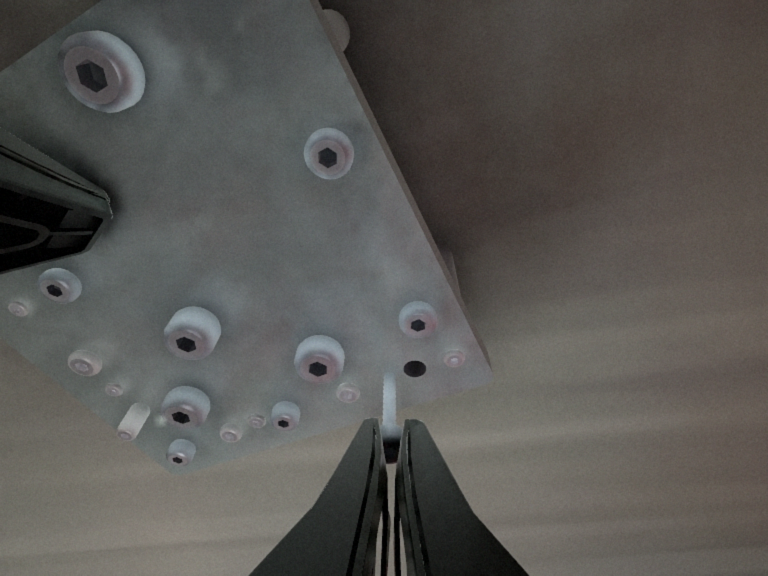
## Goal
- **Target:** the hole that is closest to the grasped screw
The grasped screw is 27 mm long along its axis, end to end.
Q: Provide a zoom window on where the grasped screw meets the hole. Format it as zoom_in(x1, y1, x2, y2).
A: zoom_in(310, 330, 480, 500)
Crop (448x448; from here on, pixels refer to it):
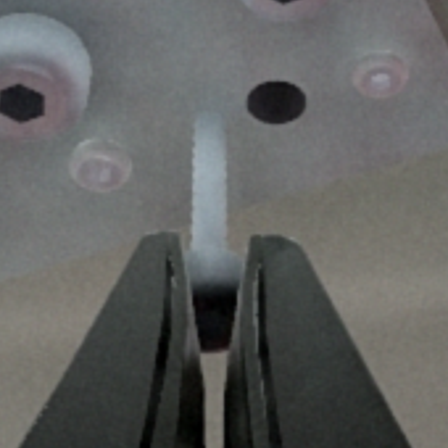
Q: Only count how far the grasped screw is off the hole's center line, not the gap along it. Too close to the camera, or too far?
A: Too far.
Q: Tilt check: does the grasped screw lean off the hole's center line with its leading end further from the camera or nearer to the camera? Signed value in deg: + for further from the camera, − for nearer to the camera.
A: 9
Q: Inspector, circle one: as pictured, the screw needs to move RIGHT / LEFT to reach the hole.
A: Right
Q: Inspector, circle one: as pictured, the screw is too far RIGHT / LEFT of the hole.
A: Left
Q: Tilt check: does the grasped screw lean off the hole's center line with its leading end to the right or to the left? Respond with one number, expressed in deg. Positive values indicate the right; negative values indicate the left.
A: -1
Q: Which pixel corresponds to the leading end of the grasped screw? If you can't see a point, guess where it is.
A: (209, 120)
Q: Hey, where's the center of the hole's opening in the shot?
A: (276, 102)
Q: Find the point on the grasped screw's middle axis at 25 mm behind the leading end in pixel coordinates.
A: (208, 302)
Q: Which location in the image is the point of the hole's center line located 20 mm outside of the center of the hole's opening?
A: (283, 264)
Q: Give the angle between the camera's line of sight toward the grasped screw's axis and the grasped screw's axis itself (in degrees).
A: 37°
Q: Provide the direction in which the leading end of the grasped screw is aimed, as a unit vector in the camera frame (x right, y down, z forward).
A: [0.01, -0.43, 0.90]
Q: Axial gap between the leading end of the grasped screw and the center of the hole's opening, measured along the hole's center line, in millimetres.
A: 0.4 mm
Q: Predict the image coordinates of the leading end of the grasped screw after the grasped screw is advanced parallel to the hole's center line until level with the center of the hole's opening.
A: (209, 118)
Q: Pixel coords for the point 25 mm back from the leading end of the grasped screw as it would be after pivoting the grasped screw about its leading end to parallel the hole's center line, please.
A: (204, 332)
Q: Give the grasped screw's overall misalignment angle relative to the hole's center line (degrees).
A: 9°
